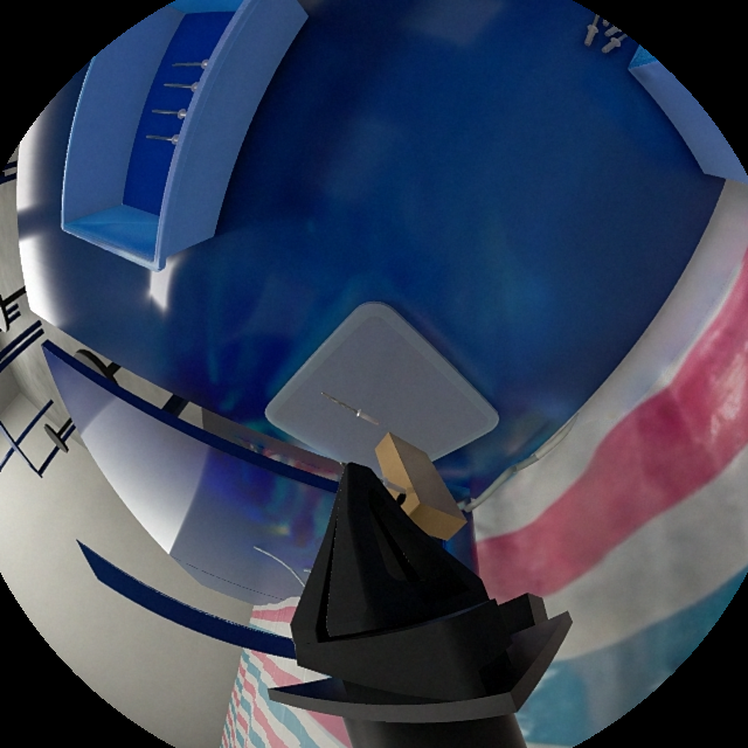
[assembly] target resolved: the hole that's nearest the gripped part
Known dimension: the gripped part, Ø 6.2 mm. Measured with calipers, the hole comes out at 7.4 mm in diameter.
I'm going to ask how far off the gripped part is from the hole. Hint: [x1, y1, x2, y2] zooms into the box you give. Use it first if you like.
[340, 440, 460, 560]
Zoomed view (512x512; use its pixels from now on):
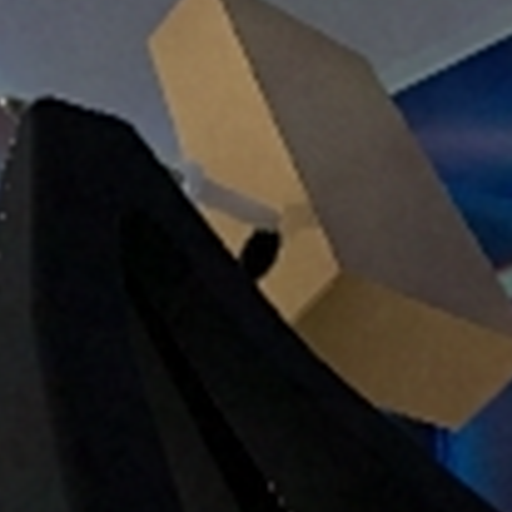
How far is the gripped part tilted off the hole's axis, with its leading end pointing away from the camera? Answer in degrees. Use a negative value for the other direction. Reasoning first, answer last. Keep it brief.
If it were straight, the gripped part would be seen about 56° from end-on
It's seen about 43° from end-on
Its rear end leans 56 - 43 = 13° nearer to the camera, so its leading end points further from the camera
Answer: 13
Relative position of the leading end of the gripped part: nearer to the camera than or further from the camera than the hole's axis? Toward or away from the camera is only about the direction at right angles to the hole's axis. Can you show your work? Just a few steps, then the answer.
Leading end at [276, 222], hole at [259, 252]
Gap along the axis ≈ 2.0 mm
Pushed straight in, it lands at [287, 227]
Its miss has a component of 14.4 px nearer to the camera
Scale that way ≈ 4.29 px/mm
Offset = 14.4 / 4.29 = 3.4 mm
Answer: nearer
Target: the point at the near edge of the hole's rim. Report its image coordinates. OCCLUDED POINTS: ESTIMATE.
[274, 259]
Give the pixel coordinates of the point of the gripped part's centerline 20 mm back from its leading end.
[170, 177]
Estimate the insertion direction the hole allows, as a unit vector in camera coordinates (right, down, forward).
[0.79, 0.53, 0.30]
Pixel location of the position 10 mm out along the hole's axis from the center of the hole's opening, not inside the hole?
[200, 226]
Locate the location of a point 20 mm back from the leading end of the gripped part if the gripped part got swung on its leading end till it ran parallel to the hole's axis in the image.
[153, 165]
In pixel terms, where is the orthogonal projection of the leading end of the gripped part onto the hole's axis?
[248, 247]
